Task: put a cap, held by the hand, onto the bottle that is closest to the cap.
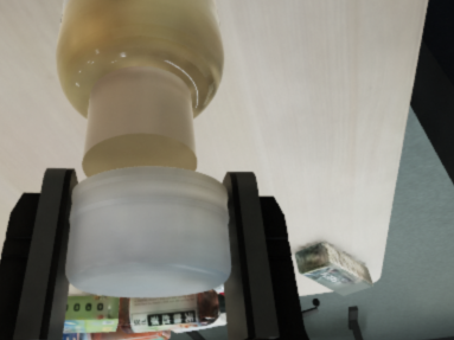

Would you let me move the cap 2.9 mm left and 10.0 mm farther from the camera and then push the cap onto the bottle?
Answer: Not yet. Tilt the cap's tail end 8° closer to the camera, pivoting on its leading end. Then make that move, and slide it straight on.
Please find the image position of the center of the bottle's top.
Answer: (140, 166)
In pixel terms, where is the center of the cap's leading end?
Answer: (150, 197)
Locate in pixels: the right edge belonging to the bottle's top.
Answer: (197, 165)
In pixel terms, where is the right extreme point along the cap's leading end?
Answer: (226, 196)
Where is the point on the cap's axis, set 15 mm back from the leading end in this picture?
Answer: (149, 257)
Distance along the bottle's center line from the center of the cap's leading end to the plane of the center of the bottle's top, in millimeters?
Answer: 15.3 mm
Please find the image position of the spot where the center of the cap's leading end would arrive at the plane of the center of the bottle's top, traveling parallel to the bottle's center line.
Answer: (149, 148)
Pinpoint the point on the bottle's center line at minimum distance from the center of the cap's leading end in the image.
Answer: (139, 214)
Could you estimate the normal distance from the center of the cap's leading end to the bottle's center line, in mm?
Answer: 10.4
